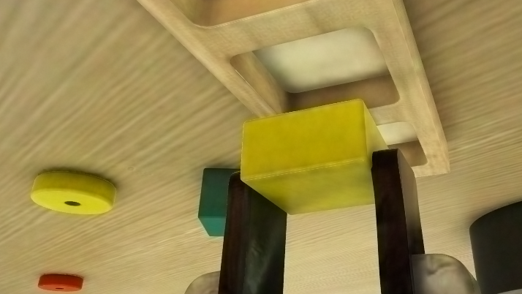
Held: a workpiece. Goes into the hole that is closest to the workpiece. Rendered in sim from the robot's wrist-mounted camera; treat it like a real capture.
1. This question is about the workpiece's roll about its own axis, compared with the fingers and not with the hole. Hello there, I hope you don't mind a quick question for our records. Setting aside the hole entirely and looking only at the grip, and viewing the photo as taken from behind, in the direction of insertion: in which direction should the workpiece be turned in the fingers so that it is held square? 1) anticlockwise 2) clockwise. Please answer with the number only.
1
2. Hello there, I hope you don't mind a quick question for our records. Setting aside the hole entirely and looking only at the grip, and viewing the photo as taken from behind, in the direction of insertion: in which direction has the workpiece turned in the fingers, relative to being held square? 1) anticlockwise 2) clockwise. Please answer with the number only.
2
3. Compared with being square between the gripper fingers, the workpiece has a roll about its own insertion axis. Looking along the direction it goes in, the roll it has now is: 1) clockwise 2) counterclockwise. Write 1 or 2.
1
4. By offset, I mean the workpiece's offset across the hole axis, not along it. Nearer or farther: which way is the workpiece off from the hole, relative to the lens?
Farther
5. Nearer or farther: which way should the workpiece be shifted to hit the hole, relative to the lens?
Nearer
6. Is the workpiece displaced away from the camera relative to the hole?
Yes
